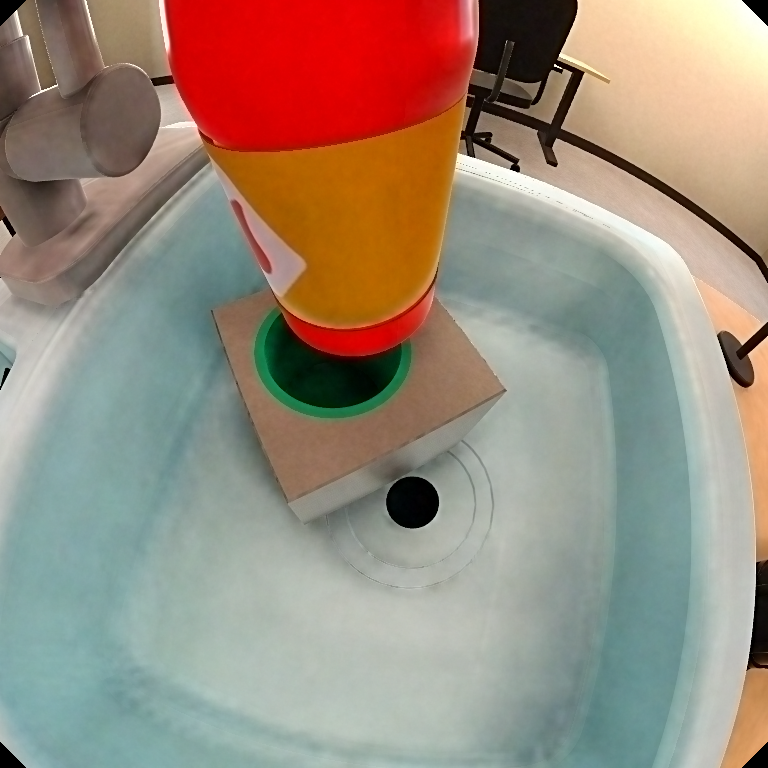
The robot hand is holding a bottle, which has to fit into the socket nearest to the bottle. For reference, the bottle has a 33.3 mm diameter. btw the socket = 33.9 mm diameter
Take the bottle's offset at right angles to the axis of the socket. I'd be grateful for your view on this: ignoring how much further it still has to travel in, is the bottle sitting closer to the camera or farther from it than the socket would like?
farther
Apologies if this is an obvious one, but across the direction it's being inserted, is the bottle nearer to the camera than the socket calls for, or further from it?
further
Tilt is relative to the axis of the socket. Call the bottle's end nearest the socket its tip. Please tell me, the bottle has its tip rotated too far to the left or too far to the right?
Too far to the right.
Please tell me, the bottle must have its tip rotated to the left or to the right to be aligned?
To the left.
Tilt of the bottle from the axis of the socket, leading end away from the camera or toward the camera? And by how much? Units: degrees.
away, 9 degrees
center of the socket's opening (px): (332, 344)
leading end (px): (356, 289)
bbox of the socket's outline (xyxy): [264, 293, 401, 408]
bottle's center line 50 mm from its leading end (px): (326, 63)
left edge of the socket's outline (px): (264, 341)
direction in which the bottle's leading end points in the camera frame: [0.01, 0.32, 0.95]
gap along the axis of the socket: 15.1 mm
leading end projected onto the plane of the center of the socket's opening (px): (352, 330)
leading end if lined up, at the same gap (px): (333, 304)
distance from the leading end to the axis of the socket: 6.5 mm
